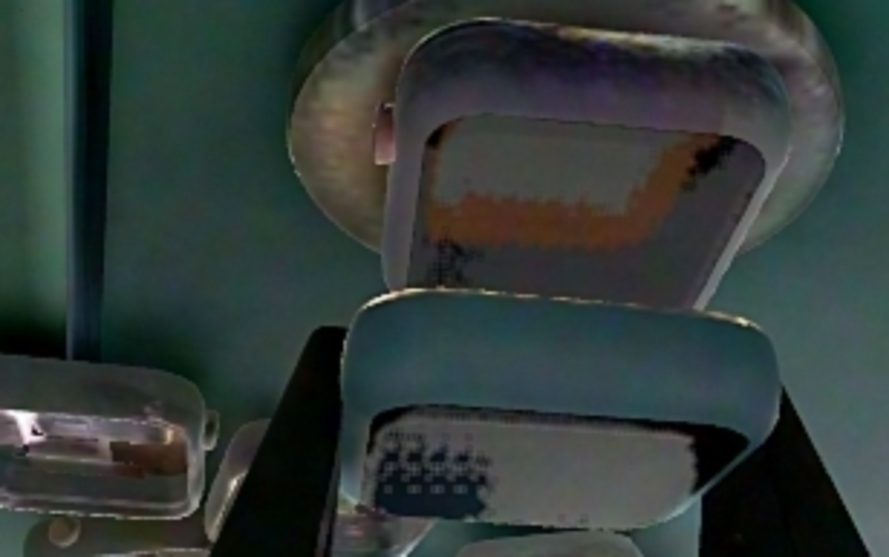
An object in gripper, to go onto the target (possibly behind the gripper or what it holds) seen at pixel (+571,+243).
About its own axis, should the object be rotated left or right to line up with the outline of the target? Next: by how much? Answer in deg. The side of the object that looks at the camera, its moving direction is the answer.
Left, 1°
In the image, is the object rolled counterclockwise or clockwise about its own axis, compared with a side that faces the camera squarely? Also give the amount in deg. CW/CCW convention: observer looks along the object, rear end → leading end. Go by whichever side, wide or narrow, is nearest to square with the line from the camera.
Clockwise, 9°
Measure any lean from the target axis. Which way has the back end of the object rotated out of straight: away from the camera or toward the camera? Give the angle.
Away from the camera, 6°
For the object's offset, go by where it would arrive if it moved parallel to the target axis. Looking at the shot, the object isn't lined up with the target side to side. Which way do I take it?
Right
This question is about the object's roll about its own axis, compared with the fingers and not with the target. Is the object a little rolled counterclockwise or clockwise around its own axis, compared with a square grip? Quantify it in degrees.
Clockwise, 1°
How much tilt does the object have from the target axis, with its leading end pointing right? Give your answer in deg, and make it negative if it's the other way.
2
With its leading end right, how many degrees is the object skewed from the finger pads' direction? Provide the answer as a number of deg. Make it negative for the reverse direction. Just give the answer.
-1
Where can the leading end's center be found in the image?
(539, 383)
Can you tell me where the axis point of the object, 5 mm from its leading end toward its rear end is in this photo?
(538, 434)
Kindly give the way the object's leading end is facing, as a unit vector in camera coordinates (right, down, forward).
[0.02, -0.93, 0.36]
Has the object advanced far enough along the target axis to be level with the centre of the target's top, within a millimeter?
No
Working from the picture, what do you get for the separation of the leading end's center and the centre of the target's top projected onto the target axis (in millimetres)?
15.3 mm
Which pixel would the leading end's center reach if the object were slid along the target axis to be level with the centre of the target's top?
(539, 244)
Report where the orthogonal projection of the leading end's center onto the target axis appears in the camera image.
(574, 382)
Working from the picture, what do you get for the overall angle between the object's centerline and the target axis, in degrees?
6°
